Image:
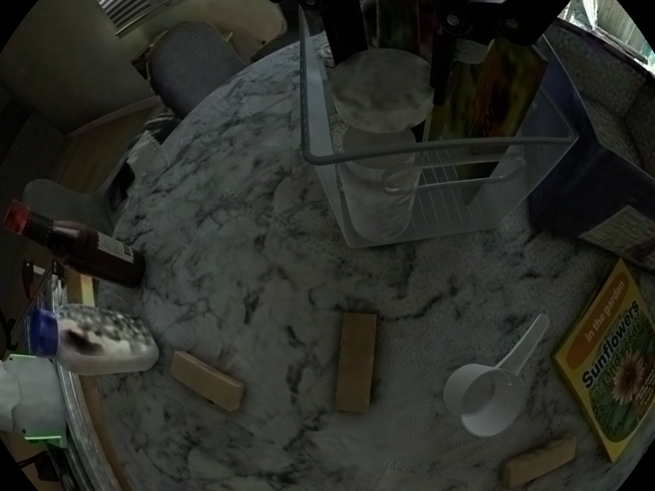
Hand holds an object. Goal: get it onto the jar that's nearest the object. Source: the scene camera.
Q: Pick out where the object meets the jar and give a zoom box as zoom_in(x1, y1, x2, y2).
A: zoom_in(270, 40, 460, 230)
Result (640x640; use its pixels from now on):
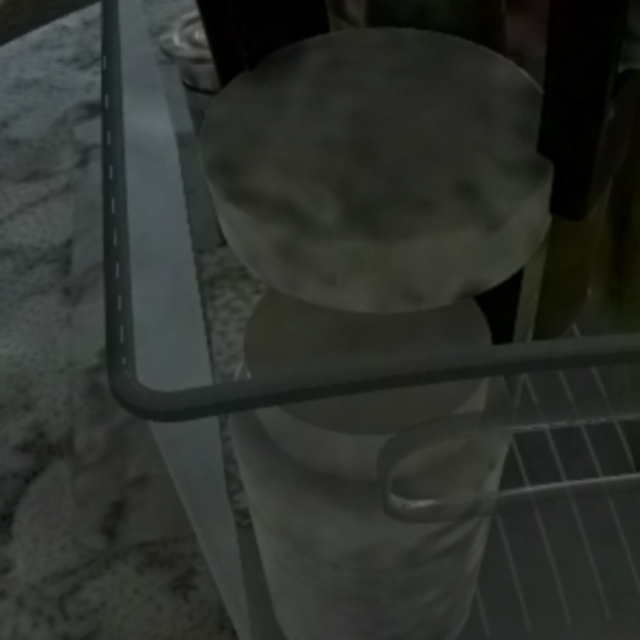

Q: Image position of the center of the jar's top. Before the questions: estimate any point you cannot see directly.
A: (366, 336)

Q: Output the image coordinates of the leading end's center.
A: (384, 190)

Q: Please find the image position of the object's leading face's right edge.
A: (551, 189)

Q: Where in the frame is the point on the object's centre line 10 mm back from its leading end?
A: (378, 138)

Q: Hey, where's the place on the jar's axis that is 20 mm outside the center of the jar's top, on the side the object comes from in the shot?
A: (363, 246)

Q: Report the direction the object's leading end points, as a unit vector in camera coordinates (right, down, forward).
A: [0.24, 0.25, 0.94]

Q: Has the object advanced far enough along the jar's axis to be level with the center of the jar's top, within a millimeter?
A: No

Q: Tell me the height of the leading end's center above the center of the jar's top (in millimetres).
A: 28.9

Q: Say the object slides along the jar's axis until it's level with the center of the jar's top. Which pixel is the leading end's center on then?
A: (387, 326)

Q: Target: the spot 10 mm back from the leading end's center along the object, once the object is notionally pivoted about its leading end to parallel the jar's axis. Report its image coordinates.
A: (381, 134)

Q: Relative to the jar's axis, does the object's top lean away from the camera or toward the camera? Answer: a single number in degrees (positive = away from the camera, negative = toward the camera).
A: -5.1

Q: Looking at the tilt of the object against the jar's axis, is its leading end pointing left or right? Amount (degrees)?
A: 3.0° right

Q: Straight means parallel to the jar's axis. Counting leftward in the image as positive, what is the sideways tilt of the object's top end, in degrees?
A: 3.0°

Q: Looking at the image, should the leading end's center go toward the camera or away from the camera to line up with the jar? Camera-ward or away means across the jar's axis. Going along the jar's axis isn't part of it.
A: Toward

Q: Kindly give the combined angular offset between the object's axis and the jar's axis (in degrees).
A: 5.9
